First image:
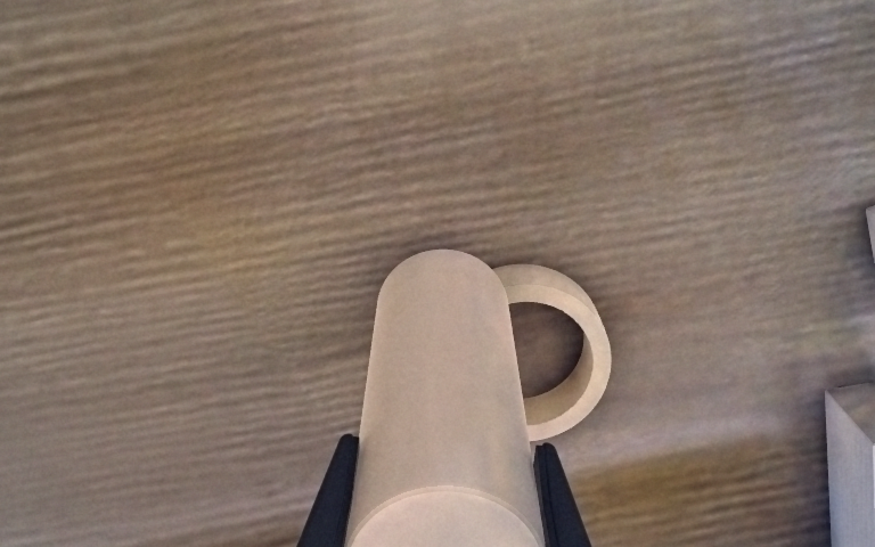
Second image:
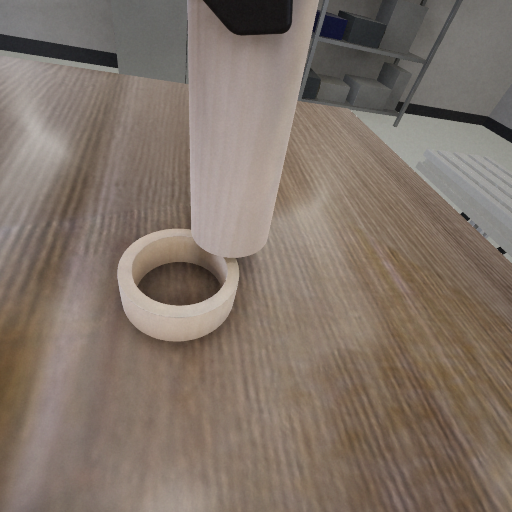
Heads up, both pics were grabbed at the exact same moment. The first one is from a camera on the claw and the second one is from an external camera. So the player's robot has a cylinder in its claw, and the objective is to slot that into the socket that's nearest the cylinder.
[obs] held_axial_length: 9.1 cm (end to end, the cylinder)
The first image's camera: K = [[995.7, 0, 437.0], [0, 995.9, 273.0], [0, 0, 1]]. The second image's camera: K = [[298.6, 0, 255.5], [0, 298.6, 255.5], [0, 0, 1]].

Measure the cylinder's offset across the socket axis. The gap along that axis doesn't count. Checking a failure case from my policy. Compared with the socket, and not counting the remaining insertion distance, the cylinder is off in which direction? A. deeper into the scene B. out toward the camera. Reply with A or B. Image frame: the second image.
A

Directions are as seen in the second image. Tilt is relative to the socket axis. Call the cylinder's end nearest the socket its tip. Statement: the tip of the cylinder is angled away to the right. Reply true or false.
true

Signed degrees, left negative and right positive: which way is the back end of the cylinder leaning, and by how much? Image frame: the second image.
-3°

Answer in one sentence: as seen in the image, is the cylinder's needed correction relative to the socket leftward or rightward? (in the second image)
Its needed correction is leftward.

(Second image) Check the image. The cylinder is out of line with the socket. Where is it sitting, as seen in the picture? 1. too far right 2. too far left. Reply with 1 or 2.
1
